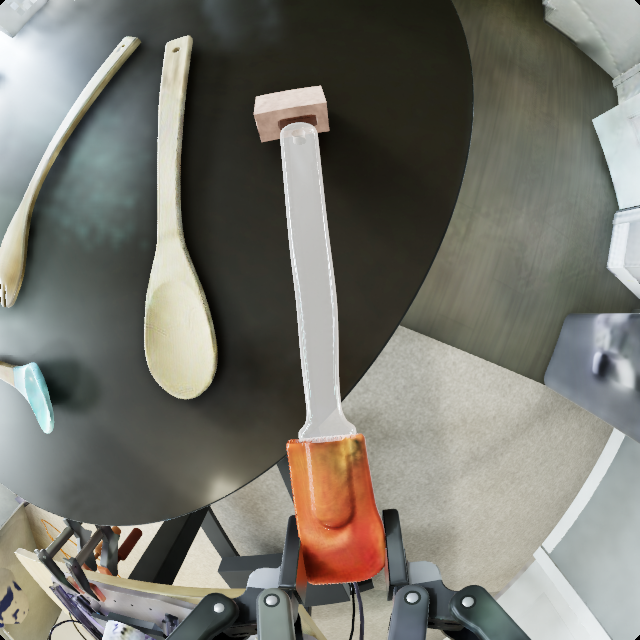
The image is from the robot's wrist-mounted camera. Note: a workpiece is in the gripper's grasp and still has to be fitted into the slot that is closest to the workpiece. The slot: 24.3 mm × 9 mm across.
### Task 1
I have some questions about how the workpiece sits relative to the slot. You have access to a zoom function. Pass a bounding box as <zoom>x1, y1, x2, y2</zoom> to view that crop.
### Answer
<zoom>230, 60, 380, 210</zoom>
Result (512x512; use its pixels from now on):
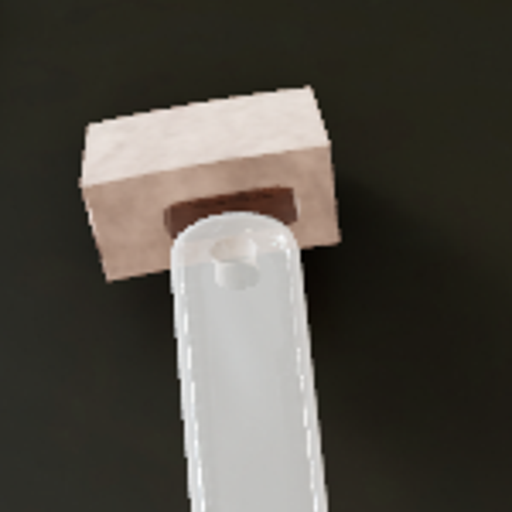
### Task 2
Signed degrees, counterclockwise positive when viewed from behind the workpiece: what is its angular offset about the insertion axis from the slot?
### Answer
-3
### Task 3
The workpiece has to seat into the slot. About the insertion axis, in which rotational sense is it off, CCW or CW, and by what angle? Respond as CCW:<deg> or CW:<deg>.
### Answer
CW:3
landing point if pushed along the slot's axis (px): (230, 214)
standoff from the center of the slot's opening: 2.9 mm
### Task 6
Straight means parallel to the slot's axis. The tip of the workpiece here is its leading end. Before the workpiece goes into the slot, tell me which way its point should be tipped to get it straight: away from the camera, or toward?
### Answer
Away
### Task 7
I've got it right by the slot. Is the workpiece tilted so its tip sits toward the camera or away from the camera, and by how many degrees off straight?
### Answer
Tip toward the camera, 11°
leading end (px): (231, 221)
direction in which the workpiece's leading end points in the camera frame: [-0.11, -0.96, 0.26]
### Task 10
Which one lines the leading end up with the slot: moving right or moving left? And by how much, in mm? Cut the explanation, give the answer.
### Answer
0.2 mm right
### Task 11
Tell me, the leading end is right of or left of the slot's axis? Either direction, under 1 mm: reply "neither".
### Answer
neither
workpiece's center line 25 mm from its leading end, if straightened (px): (240, 291)
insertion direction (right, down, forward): [-0.11, -0.89, 0.43]
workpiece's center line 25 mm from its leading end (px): (241, 313)
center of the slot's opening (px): (231, 214)
